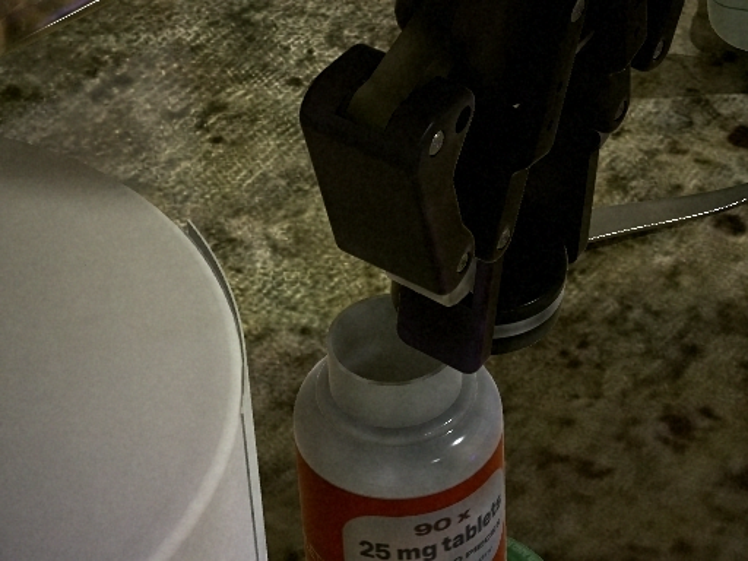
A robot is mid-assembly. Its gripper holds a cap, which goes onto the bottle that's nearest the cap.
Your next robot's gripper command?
Swing the cap's back end 6 degrees to the left, pivoting on its lower end. Move the cap 20 mm to the left and 1 mm toward the viewer. Then guide it straight on.

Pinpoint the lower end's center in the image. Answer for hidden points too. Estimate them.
[476, 295]

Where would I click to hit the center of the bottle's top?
[393, 338]

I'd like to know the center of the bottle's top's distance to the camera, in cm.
67.3 cm

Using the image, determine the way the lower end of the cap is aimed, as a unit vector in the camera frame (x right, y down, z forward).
[-0.06, 0.72, 0.69]

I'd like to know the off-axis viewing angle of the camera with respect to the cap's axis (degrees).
46 degrees

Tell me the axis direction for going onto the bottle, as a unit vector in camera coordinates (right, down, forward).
[0.05, 0.74, 0.68]

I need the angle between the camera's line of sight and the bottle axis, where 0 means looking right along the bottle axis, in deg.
46 degrees

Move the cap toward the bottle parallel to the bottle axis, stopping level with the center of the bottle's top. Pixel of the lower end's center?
[477, 330]

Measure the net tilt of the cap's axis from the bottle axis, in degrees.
7 degrees
